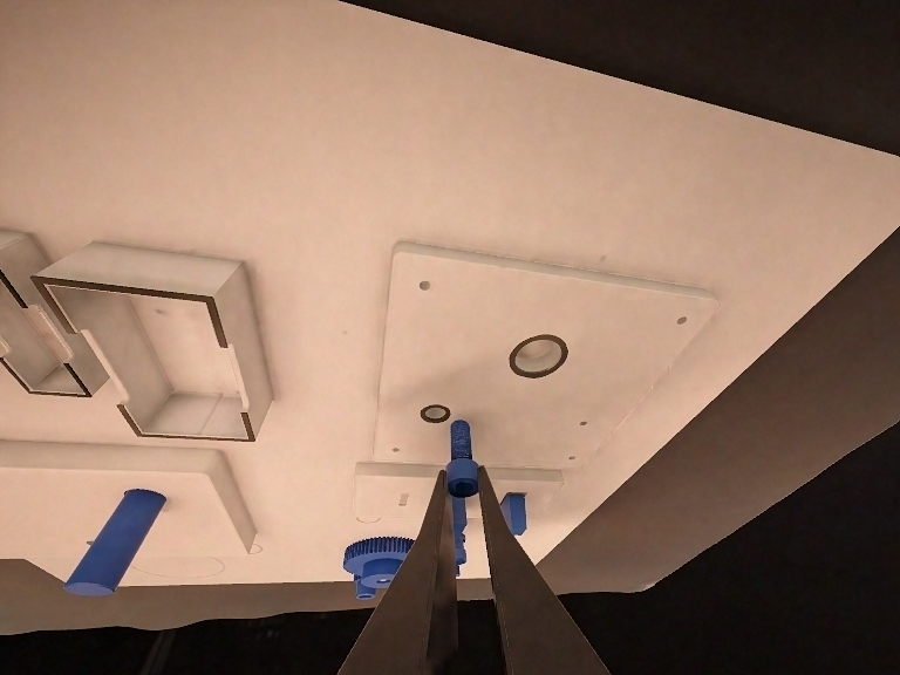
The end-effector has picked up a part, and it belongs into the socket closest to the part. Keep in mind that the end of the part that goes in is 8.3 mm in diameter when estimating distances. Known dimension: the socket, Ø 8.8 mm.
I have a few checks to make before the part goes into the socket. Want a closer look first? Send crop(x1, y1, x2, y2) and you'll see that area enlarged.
crop(390, 400, 510, 520)
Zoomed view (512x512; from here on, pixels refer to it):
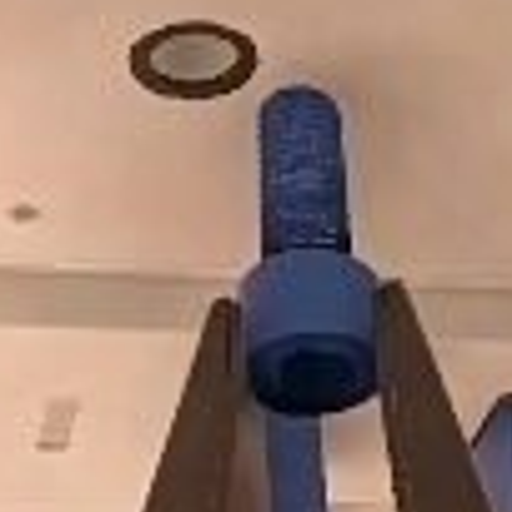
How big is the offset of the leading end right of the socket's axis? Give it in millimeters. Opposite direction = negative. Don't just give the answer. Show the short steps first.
Leading end at [299, 114], socket at [193, 61]
Gap along the axis ≈ 3.0 mm
Pushed straight in, it lands at [296, 89]
Its miss has a component of 100.1 px right
Scale that way ≈ 10.02 px/mm
Offset = 100.1 / 10.02 = 10.0 mm
So: 10.0
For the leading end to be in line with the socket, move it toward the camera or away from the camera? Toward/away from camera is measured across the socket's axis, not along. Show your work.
Leading end at [299, 114], socket at [193, 61]
Gap along the axis ≈ 3.0 mm
Pushed straight in, it lands at [296, 89]
Its miss has a component of 35.8 px away from the camera
Scale that way ≈ 6.02 px/mm
Offset = 35.8 / 6.02 = 5.9 mm
So: toward
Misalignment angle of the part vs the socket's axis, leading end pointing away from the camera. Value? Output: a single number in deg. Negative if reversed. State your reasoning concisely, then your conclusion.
Leading end at [299, 114]
20 mm back along its center line: [310, 289]
If it were straight, that would be at [319, 302]
The difference has a component of 12.5 px toward the camera
At about 5.65 px/mm, that's 12.5 / 5.65 = 2.2 mm
Its tail end leans asin(2.2 / 20) = 6° that way, so its leading end points away from the camera
So: 6
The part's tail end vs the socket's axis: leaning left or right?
left
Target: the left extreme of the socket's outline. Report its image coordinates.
[148, 65]
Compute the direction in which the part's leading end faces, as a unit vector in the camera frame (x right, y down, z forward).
[-0.02, -0.56, 0.83]
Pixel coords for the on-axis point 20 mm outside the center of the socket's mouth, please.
[202, 246]
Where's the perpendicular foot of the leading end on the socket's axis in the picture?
[195, 86]
